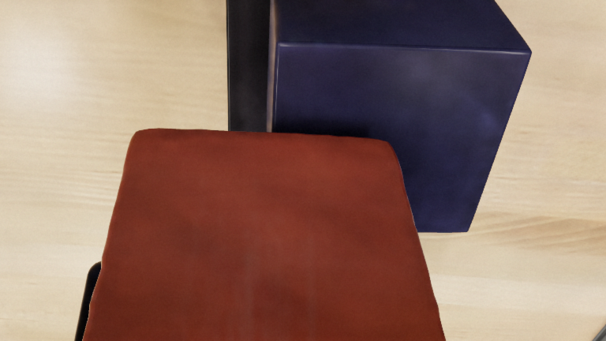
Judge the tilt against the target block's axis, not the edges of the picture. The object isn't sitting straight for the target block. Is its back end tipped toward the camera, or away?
Away

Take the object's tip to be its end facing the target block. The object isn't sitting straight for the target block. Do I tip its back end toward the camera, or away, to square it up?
Toward

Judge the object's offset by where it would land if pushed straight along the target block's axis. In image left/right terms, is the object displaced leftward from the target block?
Yes

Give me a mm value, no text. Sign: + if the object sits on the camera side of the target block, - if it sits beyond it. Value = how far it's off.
-11.1

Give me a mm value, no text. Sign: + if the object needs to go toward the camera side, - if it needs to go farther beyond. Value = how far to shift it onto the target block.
11.1

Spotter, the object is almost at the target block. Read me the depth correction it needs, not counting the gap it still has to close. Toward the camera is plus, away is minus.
+11.1 mm
